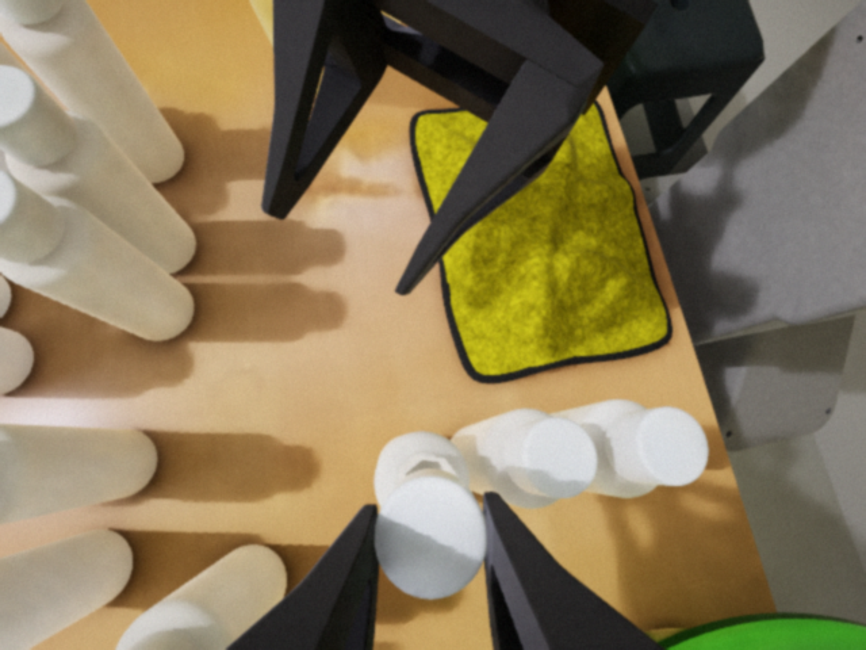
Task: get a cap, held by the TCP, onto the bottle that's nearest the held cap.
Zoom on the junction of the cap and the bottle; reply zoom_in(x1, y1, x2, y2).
zoom_in(300, 430, 510, 640)
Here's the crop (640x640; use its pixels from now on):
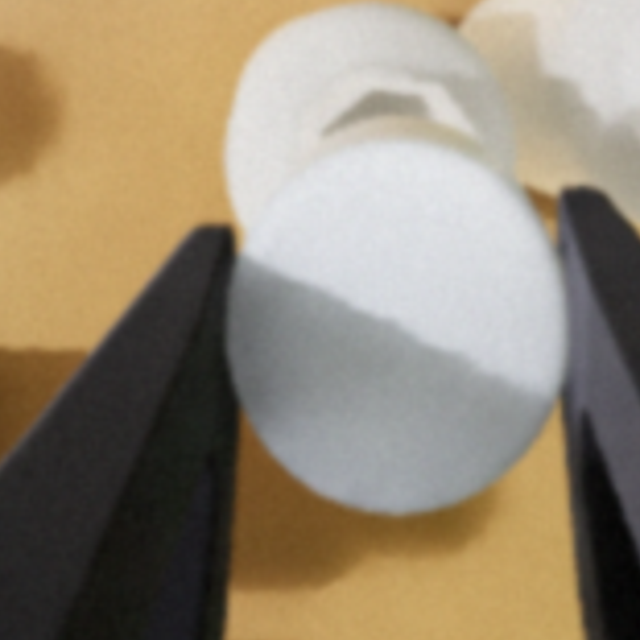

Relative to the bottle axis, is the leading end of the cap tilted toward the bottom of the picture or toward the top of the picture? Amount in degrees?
0°

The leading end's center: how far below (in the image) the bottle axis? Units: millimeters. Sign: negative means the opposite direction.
5.5

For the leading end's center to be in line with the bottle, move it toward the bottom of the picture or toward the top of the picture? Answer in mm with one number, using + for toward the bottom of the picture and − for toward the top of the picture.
-5.5

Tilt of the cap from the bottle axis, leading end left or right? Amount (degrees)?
right, 6°
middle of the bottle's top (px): (394, 171)
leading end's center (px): (399, 268)
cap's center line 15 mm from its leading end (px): (398, 302)
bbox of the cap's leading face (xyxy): [253, 116, 545, 428]
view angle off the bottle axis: 8°
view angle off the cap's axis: 9°
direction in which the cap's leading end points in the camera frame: [0.00, 0.24, 0.97]
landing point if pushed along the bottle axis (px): (374, 228)
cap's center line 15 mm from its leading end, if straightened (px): (418, 301)
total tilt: 6°
